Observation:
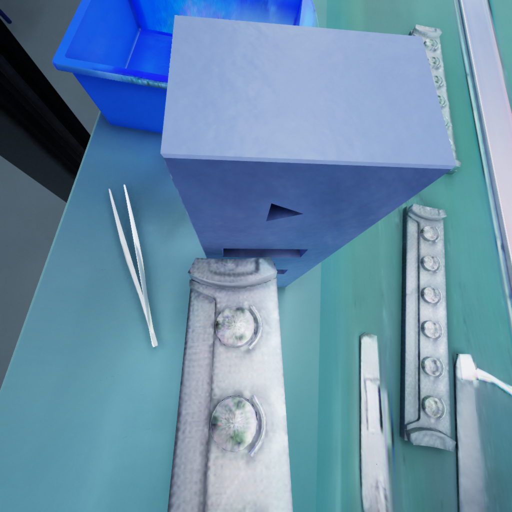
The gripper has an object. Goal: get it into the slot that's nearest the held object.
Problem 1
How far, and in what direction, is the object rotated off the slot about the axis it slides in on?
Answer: 3 degrees counterclockwise
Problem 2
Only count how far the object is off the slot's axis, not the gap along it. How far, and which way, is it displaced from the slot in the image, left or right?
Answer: 14 mm left
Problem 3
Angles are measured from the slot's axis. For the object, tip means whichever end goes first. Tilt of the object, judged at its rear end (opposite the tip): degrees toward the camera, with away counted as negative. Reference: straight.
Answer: 12°
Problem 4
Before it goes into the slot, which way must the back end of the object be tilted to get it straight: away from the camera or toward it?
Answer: The back end must be tilted 12° away from the camera.
